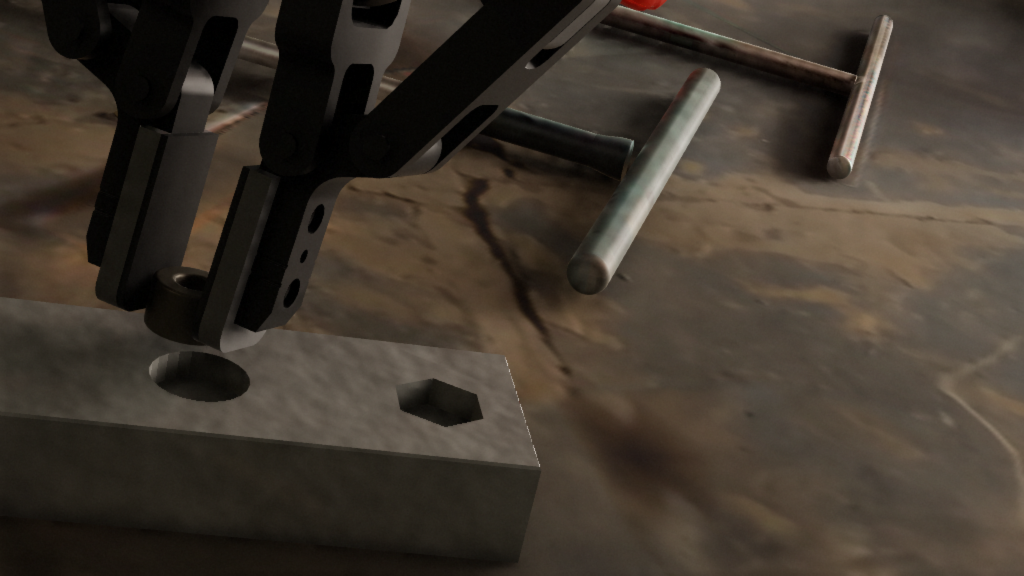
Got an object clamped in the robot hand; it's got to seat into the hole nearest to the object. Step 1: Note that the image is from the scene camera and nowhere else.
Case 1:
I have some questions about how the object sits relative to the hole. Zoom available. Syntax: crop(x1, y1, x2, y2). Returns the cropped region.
crop(70, 240, 280, 450)
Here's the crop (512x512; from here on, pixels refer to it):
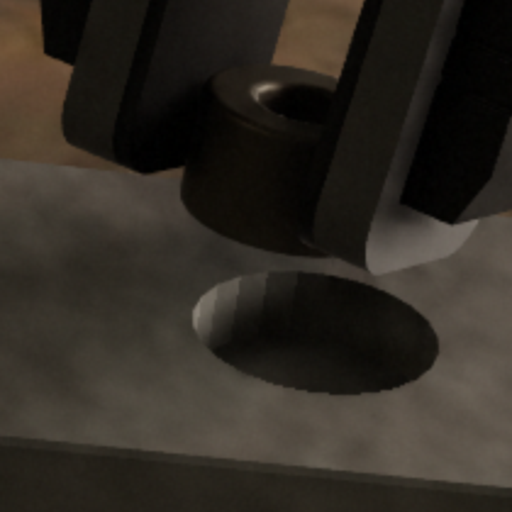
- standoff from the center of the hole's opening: 4 mm
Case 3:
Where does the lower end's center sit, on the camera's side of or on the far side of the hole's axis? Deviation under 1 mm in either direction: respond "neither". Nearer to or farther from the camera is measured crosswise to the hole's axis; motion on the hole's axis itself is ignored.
far side
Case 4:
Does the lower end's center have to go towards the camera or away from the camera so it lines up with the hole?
towards
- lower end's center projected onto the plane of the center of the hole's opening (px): [270, 262]
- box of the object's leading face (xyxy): [178, 174, 376, 260]
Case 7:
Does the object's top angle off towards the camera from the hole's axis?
no
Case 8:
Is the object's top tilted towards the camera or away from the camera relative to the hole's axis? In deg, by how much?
5 deg away
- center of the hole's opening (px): [316, 331]
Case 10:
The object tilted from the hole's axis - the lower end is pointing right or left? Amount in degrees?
4 deg left
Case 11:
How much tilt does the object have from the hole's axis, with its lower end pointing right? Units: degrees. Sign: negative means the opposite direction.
-4
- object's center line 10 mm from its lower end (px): [303, 109]
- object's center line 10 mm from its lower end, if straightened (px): [294, 112]
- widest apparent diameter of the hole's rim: 249 px
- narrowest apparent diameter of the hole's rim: 119 px
